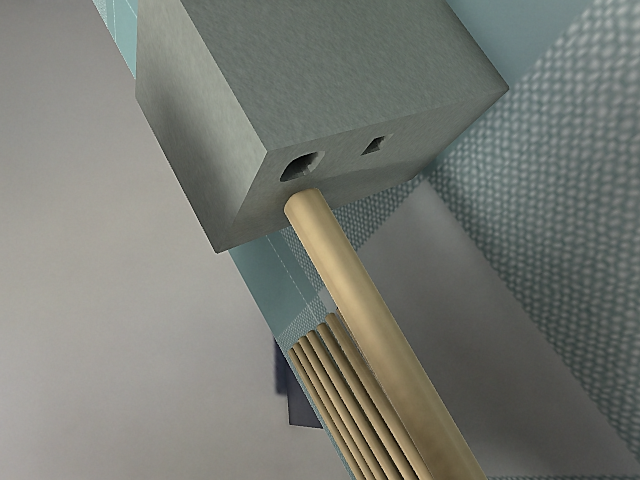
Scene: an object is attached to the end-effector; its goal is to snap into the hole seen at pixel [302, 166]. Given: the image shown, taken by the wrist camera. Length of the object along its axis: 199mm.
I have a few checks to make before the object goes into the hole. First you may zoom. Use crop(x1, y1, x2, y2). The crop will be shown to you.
crop(180, 110, 440, 370)
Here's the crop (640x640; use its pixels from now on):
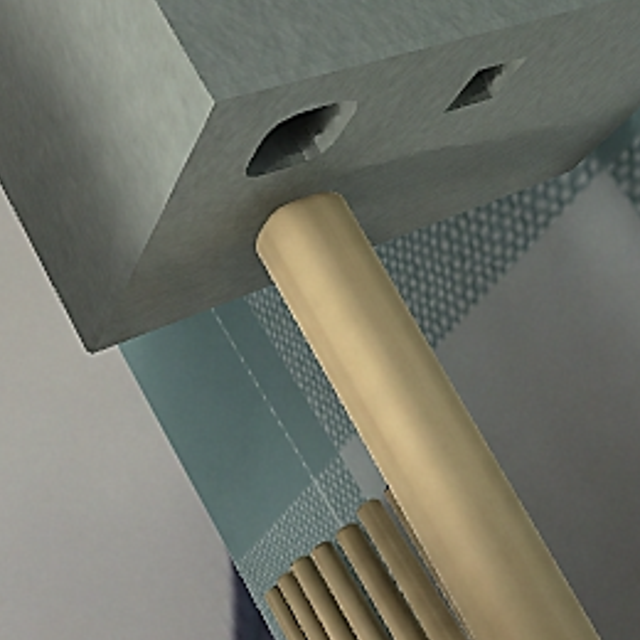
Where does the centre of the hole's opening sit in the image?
[301, 139]
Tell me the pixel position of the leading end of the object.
[294, 215]
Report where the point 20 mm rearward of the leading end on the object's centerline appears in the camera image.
[449, 487]
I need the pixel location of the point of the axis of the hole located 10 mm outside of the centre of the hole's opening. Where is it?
[387, 285]
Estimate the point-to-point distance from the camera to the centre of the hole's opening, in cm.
6.0 cm
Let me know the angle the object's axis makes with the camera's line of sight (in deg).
72°
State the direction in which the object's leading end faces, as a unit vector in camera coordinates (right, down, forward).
[-0.48, -0.85, 0.20]
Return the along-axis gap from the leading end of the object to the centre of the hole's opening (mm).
1.4 mm
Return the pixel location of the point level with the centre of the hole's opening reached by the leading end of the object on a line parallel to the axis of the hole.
[284, 198]
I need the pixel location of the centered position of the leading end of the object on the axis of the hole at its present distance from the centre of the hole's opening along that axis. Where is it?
[312, 158]
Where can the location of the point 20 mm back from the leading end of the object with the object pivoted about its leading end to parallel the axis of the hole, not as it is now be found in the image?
[451, 486]
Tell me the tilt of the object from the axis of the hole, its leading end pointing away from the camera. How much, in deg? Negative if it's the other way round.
1
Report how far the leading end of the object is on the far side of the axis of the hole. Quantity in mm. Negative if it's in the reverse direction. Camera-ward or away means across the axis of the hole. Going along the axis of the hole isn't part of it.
7.6
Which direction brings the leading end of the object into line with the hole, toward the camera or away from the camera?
toward
